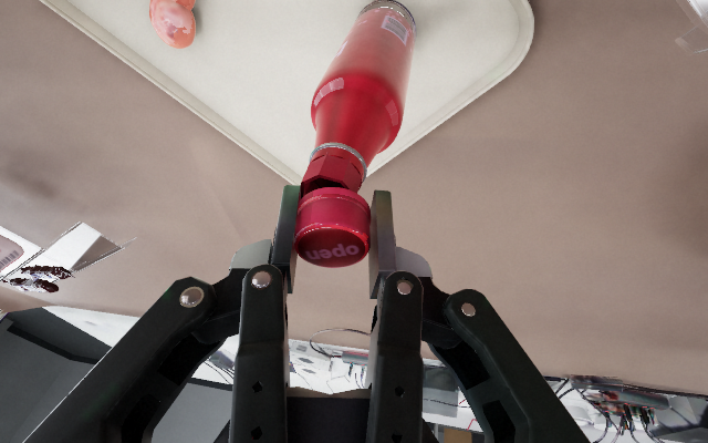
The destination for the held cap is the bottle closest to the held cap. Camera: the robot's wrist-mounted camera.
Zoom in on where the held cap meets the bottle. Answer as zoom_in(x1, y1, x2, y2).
zoom_in(260, 130, 410, 280)
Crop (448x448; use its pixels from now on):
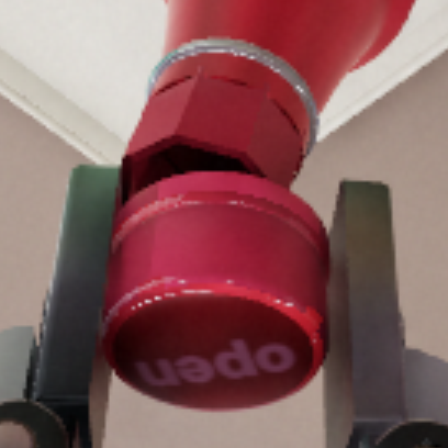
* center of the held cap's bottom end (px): [220, 250]
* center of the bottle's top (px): [201, 203]
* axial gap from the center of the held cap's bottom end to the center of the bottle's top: 5 mm
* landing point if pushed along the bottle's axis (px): [229, 222]
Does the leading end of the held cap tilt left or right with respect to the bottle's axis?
left
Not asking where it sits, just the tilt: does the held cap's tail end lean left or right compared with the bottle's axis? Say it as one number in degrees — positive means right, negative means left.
10
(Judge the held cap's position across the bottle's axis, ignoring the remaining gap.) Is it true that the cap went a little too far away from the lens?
Yes
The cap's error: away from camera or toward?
Away from the camera.
